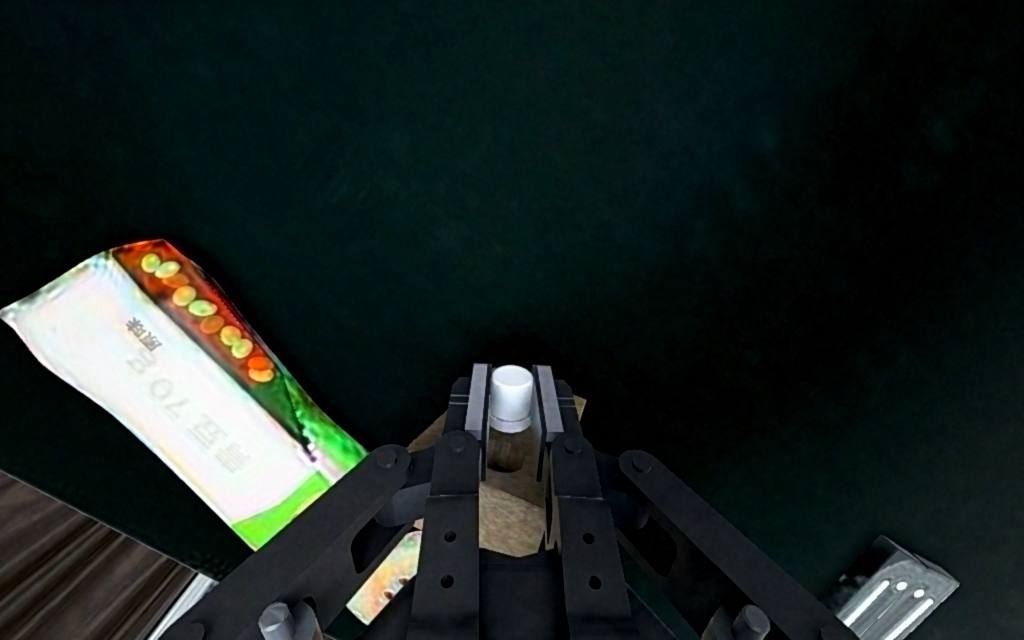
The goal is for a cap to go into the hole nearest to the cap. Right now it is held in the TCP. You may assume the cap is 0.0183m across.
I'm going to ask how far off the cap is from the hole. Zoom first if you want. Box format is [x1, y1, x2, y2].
[390, 320, 560, 490]
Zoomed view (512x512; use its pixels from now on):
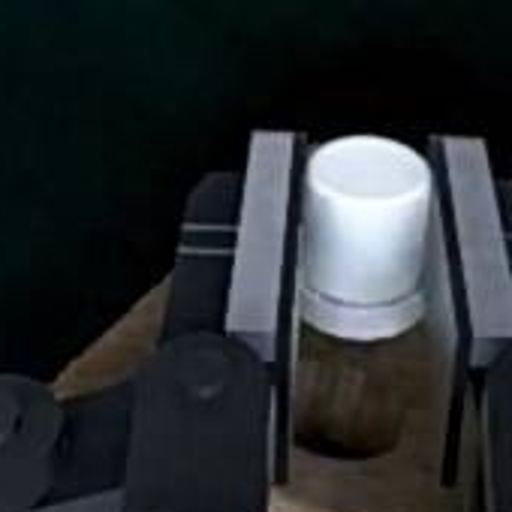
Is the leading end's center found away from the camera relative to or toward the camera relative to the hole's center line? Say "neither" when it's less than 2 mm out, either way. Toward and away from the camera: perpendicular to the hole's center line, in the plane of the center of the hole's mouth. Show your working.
Leading end at (358, 291), hole at (330, 407)
Gap along the axis ≈ 12.1 mm
Pushed straight in, it lands at (336, 372)
Its miss has a component of 34.6 px away from the camera
Scale that way ≈ 4.49 px/mm
Offset = 34.6 / 4.49 = 7.7 mm
Answer: Away
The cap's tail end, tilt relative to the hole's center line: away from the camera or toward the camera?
Toward
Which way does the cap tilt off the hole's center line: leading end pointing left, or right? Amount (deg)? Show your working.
Leading end at (358, 291)
10 mm back along its center line: (363, 228)
If it were straight, that would be at (376, 222)
The difference has a component of 11.3 px left
At about 8.03 px/mm, that's 11.3 / 8.03 = 1.4 mm
Its tail end leans asin(1.4 / 10) = 8° that way, so its leading end points right
Answer: Right, 8°
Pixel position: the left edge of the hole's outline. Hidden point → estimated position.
(252, 384)
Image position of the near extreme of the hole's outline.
(317, 455)
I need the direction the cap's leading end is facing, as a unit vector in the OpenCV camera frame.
[-0.07, 0.90, 0.44]
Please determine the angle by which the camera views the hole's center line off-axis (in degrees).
56°
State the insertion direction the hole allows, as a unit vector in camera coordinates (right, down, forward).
[-0.24, 0.93, 0.27]
